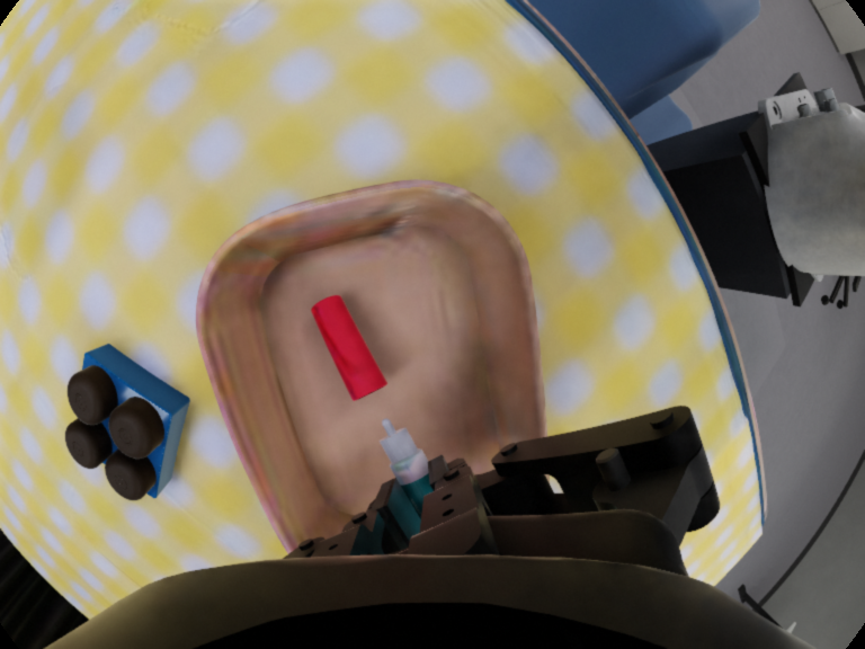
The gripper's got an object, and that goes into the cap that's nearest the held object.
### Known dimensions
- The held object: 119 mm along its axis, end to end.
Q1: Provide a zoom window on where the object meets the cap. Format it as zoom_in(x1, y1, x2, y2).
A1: zoom_in(290, 350, 480, 540)
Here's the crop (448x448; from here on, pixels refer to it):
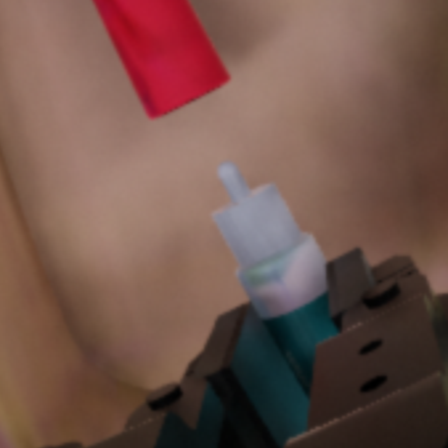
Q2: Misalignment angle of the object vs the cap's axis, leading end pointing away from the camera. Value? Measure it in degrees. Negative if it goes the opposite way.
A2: +1
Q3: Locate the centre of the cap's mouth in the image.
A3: (191,100)
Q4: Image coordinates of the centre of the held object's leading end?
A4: (222,161)
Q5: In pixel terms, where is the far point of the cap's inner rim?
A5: (191,101)
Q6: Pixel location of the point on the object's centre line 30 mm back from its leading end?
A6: (304,309)
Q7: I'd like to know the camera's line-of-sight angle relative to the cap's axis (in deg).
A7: 88°
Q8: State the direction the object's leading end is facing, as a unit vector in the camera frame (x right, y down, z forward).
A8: [-0.47, -0.87, 0.13]
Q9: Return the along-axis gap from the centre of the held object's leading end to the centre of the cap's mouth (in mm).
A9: 12.0 mm
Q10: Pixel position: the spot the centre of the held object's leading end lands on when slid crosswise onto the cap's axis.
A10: (223,161)
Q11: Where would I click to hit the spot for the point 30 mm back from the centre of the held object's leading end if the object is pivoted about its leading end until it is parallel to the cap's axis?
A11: (304,309)
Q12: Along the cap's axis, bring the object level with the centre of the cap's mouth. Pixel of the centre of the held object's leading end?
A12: (190,100)
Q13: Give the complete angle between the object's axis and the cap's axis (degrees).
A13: 1°
